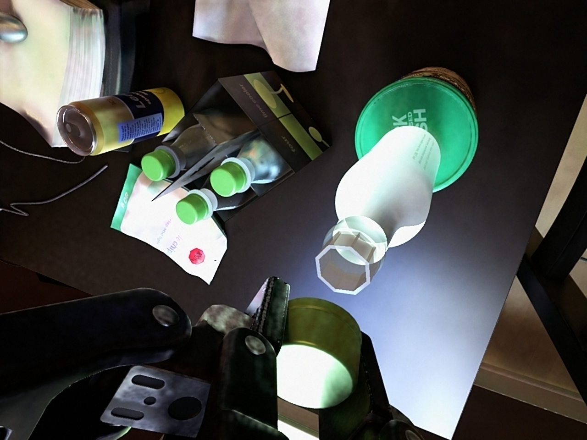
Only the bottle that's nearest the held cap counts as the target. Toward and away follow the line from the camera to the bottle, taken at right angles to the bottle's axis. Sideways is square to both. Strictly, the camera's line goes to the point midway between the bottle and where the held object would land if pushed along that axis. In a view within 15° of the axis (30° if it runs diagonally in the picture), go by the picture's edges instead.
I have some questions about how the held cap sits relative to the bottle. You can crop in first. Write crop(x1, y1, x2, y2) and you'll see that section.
crop(240, 190, 450, 400)
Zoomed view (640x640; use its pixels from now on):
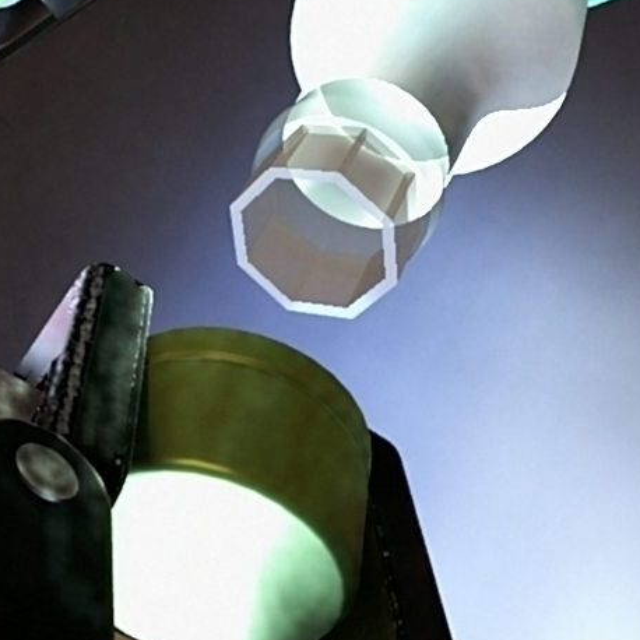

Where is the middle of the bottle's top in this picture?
(311, 244)

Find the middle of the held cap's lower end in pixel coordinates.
(229, 431)

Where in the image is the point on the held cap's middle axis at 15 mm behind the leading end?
(200, 562)

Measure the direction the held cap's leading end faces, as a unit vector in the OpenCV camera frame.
[0.22, -0.50, 0.84]

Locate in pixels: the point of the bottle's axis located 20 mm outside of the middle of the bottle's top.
(256, 340)

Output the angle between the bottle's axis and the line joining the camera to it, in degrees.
37.2°

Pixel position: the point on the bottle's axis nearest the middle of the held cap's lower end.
(209, 421)

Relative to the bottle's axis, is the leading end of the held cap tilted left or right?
Left

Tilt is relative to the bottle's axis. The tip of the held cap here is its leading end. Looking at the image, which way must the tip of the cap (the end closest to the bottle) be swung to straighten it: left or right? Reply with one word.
right

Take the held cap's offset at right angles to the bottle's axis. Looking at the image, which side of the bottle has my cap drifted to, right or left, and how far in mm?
Right, 2 mm

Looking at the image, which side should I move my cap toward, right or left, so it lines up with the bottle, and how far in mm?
Left, 2 mm
